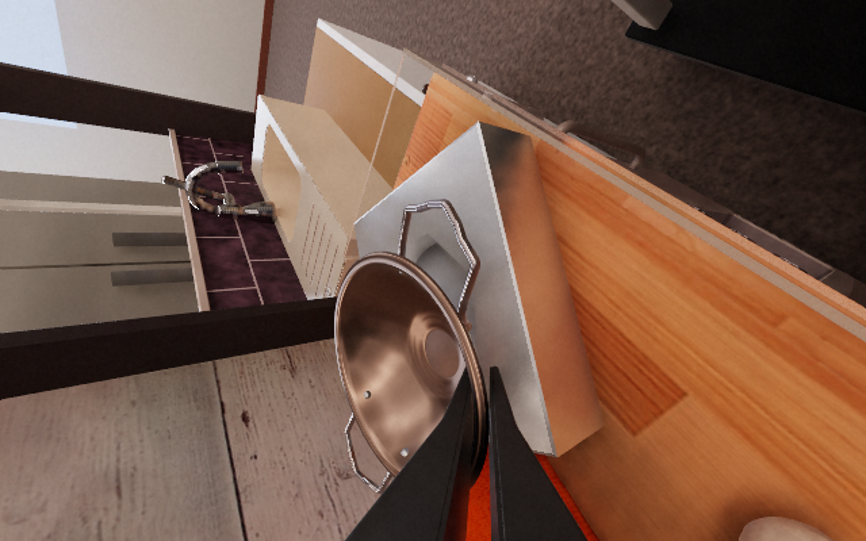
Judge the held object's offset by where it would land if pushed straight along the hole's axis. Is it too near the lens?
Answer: Yes
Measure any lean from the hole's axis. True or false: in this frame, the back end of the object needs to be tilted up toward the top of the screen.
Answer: True
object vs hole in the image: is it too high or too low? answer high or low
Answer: low
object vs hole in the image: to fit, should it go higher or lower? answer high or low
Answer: high
